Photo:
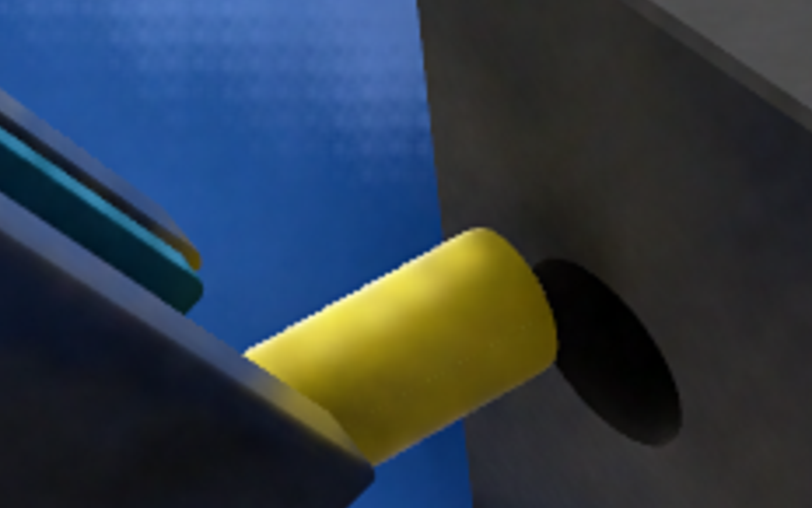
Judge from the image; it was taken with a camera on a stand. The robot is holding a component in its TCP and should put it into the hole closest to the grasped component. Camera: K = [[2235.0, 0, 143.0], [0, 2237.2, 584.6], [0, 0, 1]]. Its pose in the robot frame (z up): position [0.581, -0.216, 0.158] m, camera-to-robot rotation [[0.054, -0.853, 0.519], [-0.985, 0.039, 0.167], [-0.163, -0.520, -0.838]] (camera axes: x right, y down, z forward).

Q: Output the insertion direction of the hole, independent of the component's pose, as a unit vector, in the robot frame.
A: [0.63, -0.77, 0.00]
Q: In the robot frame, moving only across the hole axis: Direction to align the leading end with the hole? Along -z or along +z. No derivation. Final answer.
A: -z
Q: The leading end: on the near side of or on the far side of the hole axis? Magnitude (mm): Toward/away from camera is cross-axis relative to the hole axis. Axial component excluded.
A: near side, 3 mm
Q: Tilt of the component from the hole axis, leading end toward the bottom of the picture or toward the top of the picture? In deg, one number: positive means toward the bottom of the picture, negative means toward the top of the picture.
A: +6
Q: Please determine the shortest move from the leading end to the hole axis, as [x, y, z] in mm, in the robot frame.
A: [-3.1, -2.6, -5.7]
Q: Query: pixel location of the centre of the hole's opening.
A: (602, 353)
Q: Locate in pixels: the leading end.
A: (514, 296)
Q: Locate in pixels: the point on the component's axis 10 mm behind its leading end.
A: (385, 368)
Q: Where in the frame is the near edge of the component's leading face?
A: (540, 275)
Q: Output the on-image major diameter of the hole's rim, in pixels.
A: 224 px
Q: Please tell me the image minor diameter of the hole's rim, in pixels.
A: 94 px
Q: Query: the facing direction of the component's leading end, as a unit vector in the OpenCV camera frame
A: [0.86, -0.48, 0.19]
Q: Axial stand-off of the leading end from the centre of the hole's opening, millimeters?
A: 4 mm
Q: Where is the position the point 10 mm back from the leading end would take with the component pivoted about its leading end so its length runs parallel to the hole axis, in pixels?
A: (394, 382)
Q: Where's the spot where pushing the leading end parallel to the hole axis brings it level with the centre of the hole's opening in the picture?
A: (560, 263)
